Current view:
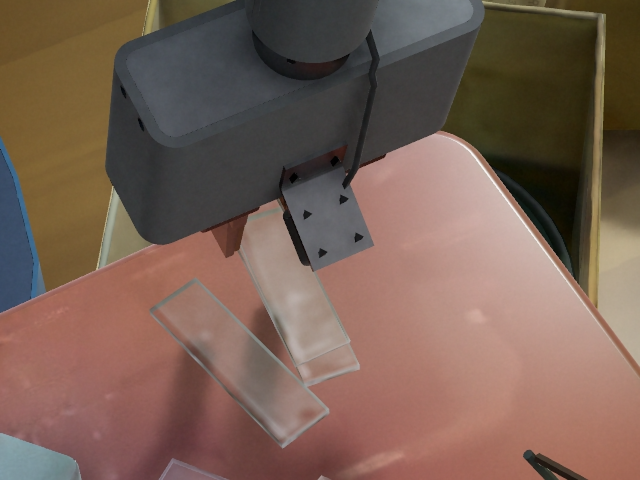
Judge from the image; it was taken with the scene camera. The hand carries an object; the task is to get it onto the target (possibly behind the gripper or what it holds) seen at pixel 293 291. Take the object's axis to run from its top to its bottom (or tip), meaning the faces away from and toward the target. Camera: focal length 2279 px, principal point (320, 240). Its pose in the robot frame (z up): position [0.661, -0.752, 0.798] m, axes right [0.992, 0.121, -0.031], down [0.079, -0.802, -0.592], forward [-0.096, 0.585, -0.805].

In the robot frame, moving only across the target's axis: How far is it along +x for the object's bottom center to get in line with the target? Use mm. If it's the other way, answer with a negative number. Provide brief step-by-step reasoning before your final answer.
Move right ≈ 7.3 mm, along [0.98, 0.19, 0.00]
Move farther from the camera ≈ -3.3 mm, along [-0.19, 0.98, 0.00]
x: 7.3 × 0.98 + -3.3 × -0.19 = 7.8 mm
Answer: +7.8

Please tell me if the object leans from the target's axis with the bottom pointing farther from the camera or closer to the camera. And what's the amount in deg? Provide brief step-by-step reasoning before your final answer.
Bottom at (274, 259)
10 mm back along its center line: (278, 252)
If it were straight, that would be at (273, 245)
The difference has a component of 6.0 px closer to the camera
At about 1.9 px/mm, that's 6.0 / 1.9 = 3.2 mm
Its top leans asin(3.2 / 10) = 19° that way, so its bottom points farther from the camera
Answer: farther, 19°

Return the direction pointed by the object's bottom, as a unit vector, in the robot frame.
[-0.24, 0.28, -0.93]

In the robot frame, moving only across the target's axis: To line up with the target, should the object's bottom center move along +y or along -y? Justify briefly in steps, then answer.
Move right ≈ 7.3 mm, along [0.98, 0.19, 0.00]
Move farther from the camera ≈ -3.3 mm, along [-0.19, 0.98, 0.00]
y: 7.3 × 0.19 + -3.3 × 0.98 = -1.8 mm
Answer: -y

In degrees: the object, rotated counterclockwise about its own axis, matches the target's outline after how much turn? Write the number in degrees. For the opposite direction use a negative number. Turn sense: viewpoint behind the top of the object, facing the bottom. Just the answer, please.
-7

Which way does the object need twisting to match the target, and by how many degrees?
Clockwise, 7°

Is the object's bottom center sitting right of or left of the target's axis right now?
left

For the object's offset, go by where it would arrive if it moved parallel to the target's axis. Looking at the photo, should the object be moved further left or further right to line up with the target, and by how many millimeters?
Further right, 7.3 mm

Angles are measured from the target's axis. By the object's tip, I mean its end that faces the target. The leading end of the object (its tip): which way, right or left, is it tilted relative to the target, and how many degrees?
Left, 11°

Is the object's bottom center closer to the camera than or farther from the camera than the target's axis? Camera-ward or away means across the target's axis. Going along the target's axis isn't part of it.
farther

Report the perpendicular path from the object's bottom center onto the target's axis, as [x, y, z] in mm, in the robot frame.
[7.8, -1.8, 0.0]

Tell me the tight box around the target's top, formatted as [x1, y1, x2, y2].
[230, 204, 360, 384]

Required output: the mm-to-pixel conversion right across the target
2.3

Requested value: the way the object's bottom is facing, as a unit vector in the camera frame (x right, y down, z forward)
[-0.18, 0.31, 0.93]

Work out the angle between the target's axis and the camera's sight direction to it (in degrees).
35°

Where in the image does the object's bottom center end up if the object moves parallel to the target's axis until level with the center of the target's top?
(276, 286)
